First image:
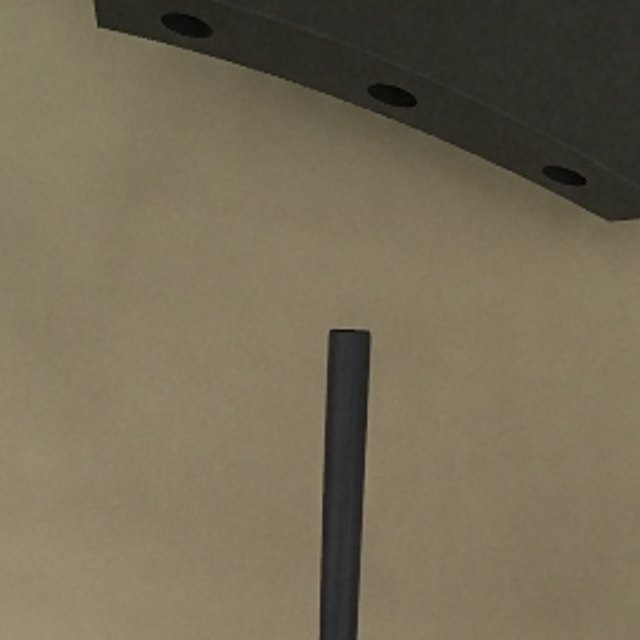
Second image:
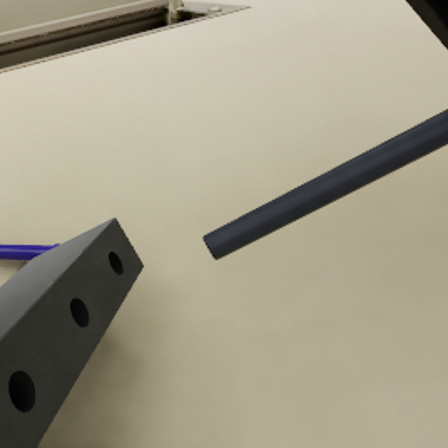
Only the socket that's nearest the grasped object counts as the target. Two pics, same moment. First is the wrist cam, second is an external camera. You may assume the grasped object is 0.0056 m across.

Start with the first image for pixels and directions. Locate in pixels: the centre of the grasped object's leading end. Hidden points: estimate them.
(350, 330)

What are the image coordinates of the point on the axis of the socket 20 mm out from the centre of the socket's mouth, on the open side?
(348, 230)

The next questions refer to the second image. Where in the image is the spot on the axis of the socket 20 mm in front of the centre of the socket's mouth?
(154, 282)

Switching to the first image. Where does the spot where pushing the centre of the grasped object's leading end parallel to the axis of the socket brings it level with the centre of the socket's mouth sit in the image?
(419, 104)

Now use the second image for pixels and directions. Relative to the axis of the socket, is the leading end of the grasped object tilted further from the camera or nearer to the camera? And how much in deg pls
nearer, 13.8 degrees

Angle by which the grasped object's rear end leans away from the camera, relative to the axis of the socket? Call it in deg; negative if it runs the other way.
13.8

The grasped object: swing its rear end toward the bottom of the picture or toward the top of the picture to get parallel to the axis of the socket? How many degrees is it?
down, 4.5 degrees

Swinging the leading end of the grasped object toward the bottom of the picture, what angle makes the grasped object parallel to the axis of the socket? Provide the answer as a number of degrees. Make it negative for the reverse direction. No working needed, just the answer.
-4.5

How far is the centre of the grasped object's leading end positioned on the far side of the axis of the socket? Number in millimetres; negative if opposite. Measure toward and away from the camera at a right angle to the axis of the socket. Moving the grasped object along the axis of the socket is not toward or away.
3

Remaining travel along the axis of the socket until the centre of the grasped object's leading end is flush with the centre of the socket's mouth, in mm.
33 mm

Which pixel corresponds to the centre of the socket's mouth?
(79, 312)

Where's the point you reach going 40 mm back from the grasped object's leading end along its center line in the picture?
(405, 148)

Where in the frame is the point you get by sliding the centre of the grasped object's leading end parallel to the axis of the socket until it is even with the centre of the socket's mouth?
(83, 301)

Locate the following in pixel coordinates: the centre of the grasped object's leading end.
(208, 248)

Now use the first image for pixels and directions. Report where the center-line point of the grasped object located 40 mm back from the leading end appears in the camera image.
(338, 615)

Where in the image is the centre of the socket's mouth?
(392, 95)

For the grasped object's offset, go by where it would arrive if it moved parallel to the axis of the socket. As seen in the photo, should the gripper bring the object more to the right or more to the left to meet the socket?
It should bring it more to the left.
